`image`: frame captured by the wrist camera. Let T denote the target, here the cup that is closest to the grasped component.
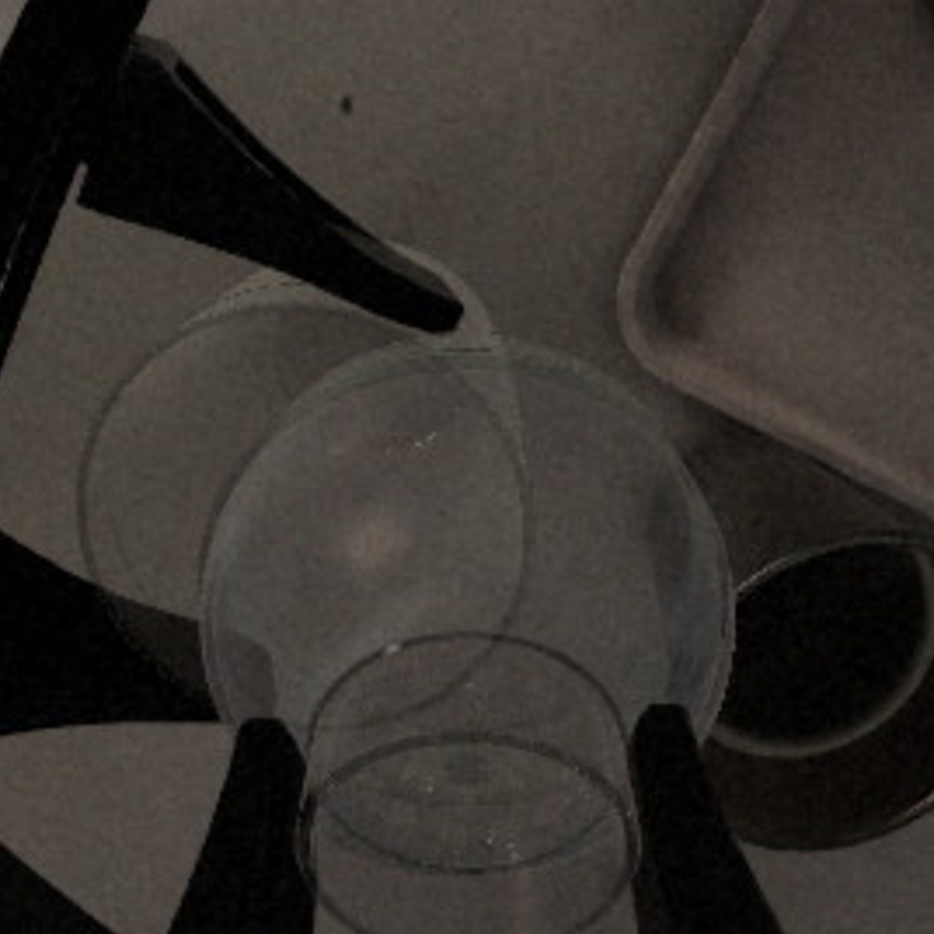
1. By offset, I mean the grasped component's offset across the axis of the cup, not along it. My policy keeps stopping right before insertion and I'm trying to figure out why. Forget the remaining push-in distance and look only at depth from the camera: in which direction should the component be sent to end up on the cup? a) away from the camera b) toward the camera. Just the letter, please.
a

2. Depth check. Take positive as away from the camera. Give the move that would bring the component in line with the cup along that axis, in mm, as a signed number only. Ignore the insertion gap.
+7

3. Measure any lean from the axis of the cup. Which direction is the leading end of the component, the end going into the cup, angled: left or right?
left

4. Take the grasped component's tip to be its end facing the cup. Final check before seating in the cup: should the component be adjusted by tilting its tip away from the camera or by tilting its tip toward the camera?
It should be adjusted by tilting its tip 6° away from the camera.

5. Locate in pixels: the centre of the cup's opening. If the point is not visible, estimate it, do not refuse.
(298, 534)

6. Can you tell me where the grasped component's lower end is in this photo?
(468, 550)

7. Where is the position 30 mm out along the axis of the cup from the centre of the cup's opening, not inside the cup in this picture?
(268, 606)

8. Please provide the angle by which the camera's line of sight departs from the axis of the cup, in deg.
24

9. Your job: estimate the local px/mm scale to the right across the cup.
5.5

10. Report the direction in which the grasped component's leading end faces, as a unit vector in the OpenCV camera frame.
[-0.04, -0.21, 0.98]

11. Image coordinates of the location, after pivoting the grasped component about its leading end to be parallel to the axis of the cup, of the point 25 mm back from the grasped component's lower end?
(466, 614)

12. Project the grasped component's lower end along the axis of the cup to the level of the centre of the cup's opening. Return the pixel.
(468, 536)
